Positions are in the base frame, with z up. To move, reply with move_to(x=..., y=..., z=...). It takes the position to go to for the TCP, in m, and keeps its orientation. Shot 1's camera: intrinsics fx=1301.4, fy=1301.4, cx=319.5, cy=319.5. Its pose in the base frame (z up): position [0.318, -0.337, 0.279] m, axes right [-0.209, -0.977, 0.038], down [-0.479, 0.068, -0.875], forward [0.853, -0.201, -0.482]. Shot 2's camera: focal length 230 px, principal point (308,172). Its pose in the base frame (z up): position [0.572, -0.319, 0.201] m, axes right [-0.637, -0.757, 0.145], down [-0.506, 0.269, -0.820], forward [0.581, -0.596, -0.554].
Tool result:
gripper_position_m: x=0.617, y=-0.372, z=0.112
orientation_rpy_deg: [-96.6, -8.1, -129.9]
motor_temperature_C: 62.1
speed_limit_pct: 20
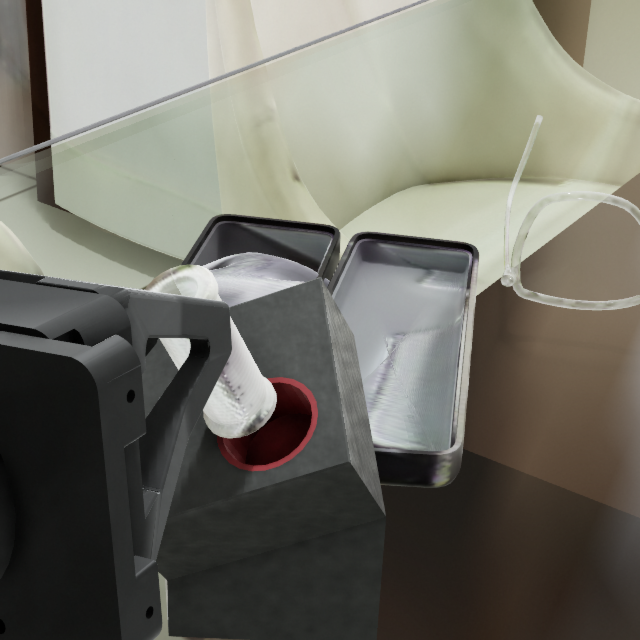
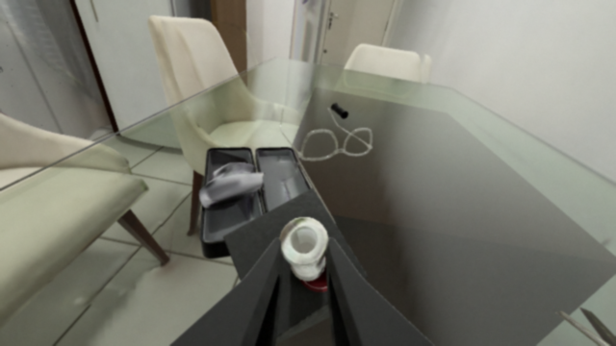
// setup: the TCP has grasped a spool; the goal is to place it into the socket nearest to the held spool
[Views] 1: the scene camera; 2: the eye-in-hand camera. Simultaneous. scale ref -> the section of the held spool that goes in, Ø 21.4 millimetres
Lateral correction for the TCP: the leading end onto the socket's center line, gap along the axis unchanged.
move_to(x=0.611, y=-0.377, z=0.113)
